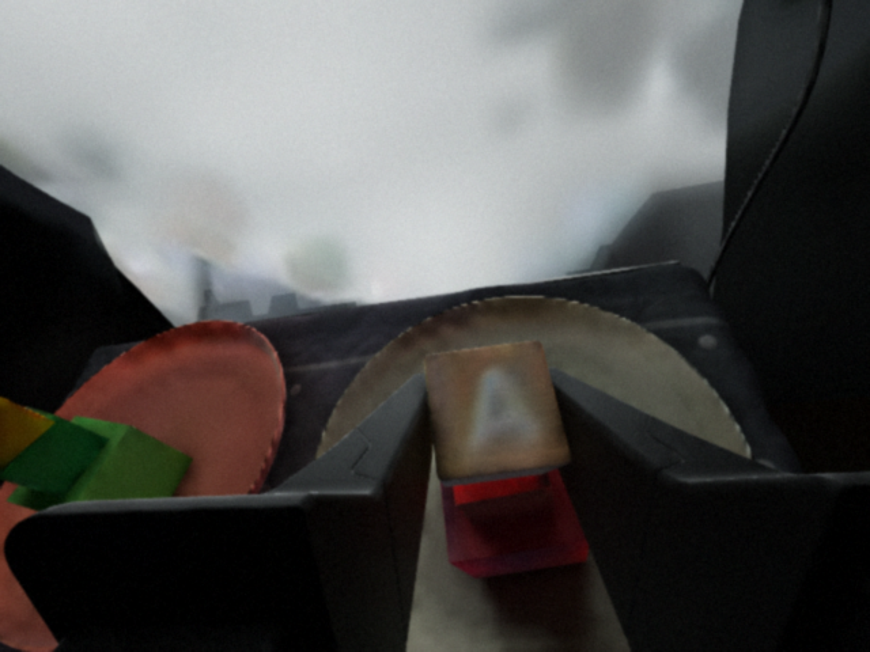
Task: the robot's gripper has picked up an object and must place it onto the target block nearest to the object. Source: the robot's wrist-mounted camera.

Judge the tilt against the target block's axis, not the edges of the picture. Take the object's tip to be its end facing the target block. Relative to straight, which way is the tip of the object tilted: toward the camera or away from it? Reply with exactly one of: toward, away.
away
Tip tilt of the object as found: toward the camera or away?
As found, the tip is tilted 16° away from the camera.
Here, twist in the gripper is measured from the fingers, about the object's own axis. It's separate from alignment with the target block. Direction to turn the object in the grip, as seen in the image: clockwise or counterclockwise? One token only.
clockwise
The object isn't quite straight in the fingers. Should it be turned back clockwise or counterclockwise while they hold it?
It should be turned back clockwise, 5 degrees.
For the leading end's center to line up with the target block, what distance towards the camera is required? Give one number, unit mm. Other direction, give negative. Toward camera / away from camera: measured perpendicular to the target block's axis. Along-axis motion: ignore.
0.0
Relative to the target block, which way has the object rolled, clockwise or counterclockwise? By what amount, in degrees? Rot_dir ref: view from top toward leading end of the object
Clockwise, 1°
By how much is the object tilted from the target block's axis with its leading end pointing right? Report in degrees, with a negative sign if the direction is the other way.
-7
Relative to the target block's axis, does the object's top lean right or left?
Right
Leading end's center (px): (485,428)
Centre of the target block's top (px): (493,448)
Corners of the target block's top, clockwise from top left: (443,416), (527,398), (552,487), (454,505)
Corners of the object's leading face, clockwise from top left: (430,386), (523,374), (546,473), (442,487)
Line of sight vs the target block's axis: 21°
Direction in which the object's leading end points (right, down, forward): [0.06, 0.42, 0.91]
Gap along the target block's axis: 16.9 mm
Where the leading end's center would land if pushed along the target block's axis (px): (493,448)
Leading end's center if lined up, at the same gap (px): (485,428)
